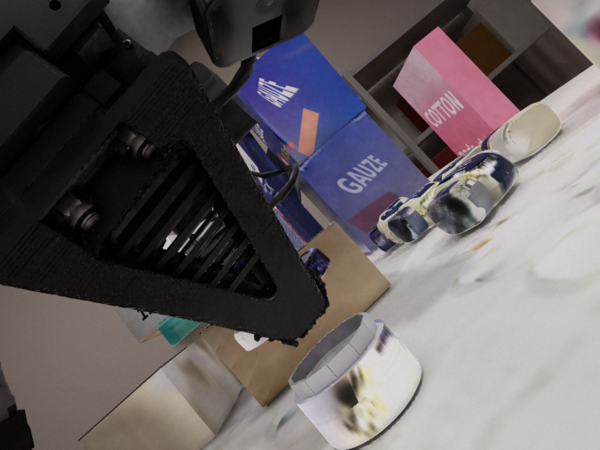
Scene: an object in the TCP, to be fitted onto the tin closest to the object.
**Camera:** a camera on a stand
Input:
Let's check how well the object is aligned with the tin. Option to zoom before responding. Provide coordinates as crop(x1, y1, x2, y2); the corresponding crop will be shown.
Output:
crop(210, 200, 400, 390)
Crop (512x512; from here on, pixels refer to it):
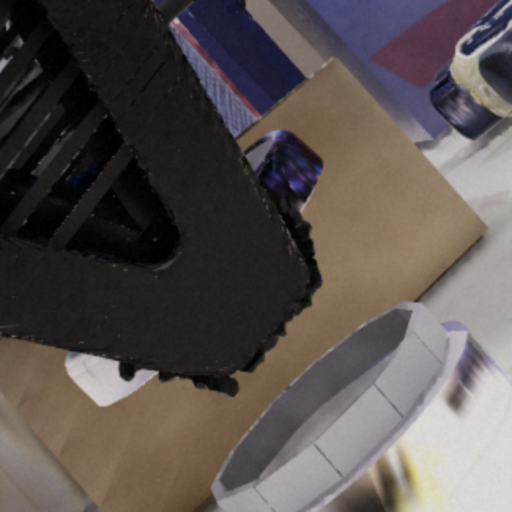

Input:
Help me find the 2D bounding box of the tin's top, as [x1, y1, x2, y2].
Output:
[211, 300, 420, 500]

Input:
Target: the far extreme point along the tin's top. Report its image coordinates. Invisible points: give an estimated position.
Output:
(298, 375)

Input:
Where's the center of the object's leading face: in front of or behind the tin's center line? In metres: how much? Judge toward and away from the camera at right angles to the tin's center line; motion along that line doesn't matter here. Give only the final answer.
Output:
0.001 m behind

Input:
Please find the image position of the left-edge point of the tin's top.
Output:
(208, 495)

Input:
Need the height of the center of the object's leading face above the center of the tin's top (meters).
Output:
0.019

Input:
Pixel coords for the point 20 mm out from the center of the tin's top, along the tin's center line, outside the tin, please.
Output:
(210, 274)

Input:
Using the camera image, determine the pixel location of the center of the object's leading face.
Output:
(211, 278)

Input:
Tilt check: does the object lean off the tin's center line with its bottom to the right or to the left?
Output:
right

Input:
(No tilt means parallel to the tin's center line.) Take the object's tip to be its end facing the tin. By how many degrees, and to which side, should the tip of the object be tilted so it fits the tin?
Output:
6° to the left

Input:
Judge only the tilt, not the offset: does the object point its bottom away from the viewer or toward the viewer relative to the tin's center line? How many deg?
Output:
6° away

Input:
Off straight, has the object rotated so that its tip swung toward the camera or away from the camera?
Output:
Away from the camera

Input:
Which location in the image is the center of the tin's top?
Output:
(314, 395)
